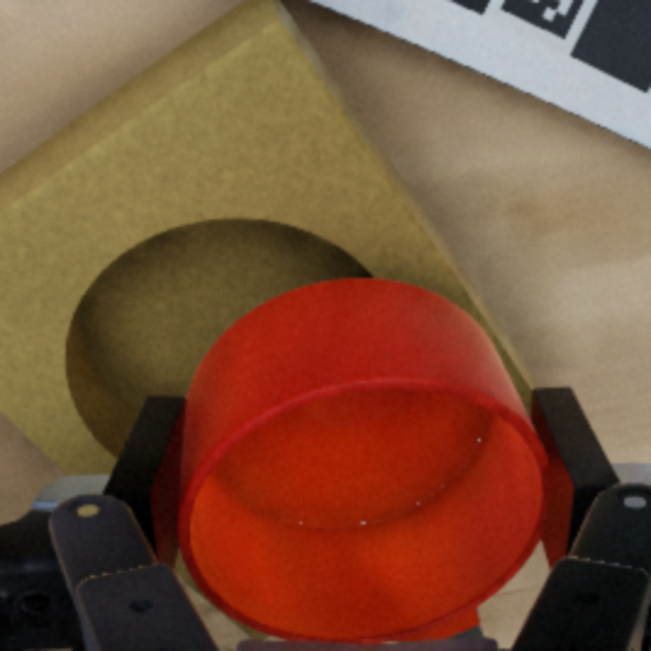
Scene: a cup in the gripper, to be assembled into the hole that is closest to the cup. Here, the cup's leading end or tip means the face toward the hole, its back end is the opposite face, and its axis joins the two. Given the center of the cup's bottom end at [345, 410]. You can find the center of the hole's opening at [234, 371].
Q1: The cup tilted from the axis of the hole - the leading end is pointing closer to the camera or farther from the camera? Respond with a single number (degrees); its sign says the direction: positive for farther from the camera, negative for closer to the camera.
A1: 0
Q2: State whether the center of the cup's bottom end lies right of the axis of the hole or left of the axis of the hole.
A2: Right
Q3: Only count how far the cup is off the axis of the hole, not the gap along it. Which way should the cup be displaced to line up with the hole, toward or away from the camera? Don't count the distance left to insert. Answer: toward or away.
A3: toward
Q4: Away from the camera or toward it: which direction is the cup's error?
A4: Away from the camera.
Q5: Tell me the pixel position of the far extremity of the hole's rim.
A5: [256, 494]
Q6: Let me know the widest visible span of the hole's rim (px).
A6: 337 px
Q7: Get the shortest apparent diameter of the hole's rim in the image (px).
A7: 276 px
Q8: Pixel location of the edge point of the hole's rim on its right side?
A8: [402, 347]
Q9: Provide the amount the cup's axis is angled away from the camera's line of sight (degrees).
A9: 39°
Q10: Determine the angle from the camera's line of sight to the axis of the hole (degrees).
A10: 35°
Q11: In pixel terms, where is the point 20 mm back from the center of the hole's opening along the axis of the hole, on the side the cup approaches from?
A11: [238, 438]
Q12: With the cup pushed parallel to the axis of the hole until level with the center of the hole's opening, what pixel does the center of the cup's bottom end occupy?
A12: [344, 403]
